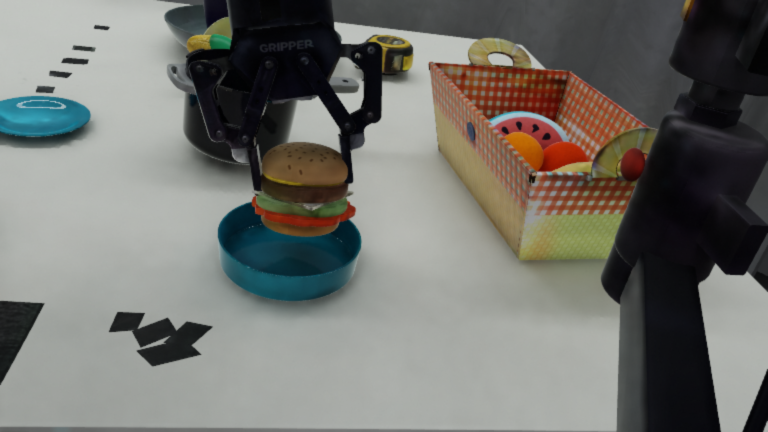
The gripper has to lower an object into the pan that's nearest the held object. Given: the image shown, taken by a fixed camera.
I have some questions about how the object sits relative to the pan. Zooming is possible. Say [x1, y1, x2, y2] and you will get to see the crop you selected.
[180, 90, 470, 380]
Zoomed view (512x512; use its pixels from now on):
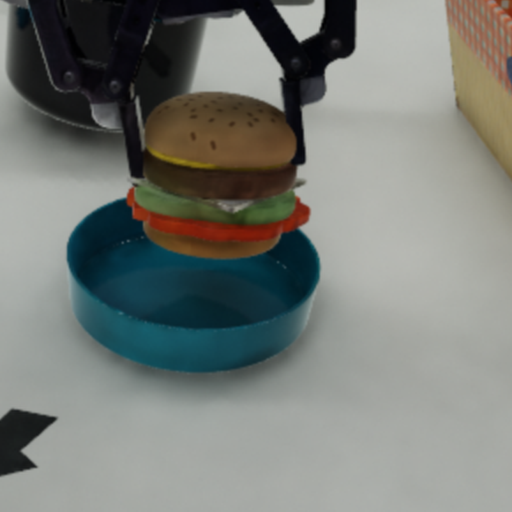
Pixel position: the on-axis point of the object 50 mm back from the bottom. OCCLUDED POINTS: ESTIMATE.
[220, 130]
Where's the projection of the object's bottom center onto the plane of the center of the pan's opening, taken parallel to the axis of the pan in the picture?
[209, 253]
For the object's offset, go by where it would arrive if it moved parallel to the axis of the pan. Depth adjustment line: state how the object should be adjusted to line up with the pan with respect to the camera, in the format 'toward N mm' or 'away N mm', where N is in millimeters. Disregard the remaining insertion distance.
toward 2.3 mm
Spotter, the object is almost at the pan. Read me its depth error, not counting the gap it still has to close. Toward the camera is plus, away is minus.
-2.3 mm
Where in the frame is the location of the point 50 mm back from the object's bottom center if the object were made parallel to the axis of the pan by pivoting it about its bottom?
[221, 139]
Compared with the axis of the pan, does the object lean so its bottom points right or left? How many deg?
Right, 1°
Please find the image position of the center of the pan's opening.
[196, 254]
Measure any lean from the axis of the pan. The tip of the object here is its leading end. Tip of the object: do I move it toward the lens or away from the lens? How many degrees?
Away from the lens, 12°
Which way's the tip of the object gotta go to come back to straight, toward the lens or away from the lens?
Away
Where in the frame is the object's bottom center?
[211, 237]
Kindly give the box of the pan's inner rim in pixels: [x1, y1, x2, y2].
[70, 192, 316, 329]
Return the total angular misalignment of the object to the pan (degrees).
12°
